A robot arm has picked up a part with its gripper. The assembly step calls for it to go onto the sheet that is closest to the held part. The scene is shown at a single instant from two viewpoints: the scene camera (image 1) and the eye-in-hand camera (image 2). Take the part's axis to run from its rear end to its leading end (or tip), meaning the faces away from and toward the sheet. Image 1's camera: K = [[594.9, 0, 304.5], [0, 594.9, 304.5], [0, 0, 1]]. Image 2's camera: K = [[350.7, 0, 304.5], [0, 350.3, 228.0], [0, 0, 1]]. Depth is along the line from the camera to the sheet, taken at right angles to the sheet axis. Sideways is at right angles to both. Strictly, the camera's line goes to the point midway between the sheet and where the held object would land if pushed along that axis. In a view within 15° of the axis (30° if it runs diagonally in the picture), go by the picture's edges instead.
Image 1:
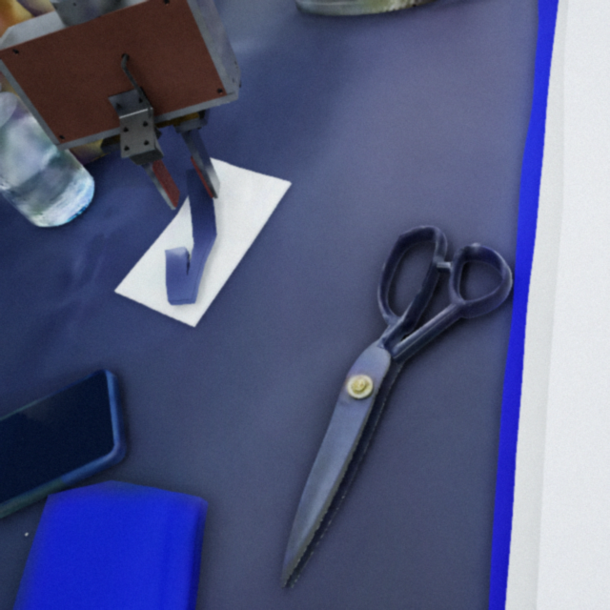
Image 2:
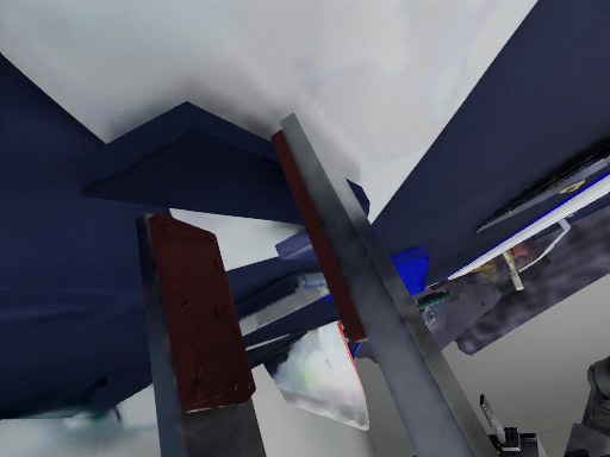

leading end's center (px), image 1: (195, 233)
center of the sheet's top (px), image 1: (202, 232)
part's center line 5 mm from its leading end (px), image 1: (192, 229)
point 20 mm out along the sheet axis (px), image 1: (192, 216)
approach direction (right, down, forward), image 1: [0.32, 0.55, 0.77]
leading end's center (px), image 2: (305, 210)
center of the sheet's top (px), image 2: (295, 181)
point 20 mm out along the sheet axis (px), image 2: (315, 234)
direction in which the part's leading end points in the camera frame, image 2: [-0.39, -0.87, 0.30]
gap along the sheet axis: 7.9 mm
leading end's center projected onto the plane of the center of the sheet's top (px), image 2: (298, 191)
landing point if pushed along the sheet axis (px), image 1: (199, 239)
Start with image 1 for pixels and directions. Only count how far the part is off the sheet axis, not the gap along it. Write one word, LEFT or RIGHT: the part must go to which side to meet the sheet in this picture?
RIGHT
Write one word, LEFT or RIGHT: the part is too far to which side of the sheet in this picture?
LEFT
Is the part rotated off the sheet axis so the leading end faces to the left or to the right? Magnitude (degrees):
1 degree left
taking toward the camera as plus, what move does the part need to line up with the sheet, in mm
-5.4 mm
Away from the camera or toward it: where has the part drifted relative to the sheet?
Toward it
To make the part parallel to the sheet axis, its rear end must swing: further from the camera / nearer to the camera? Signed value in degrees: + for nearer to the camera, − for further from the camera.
-3
